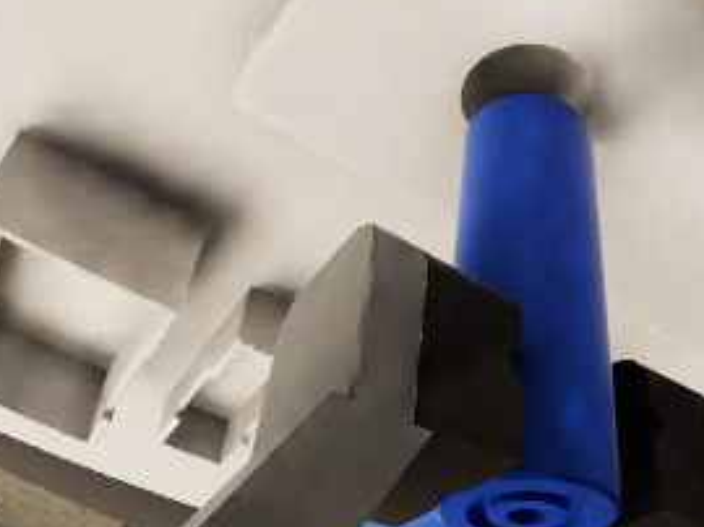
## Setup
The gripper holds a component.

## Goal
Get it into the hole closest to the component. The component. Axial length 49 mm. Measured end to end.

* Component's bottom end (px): (528, 143)
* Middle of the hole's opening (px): (527, 100)
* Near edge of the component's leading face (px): (525, 91)
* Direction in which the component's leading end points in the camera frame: [0.01, -0.74, 0.67]
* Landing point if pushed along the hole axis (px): (527, 121)
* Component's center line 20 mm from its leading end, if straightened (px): (534, 262)

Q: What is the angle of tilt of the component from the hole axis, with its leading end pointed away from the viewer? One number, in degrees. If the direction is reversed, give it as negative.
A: 0

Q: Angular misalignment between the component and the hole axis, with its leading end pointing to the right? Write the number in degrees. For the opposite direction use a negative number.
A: 2

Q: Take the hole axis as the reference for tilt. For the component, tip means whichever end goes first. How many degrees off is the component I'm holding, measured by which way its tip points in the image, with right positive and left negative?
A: 2°

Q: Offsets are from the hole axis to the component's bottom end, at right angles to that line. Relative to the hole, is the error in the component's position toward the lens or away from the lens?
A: Away from the lens

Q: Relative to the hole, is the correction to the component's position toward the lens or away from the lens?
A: Toward the lens
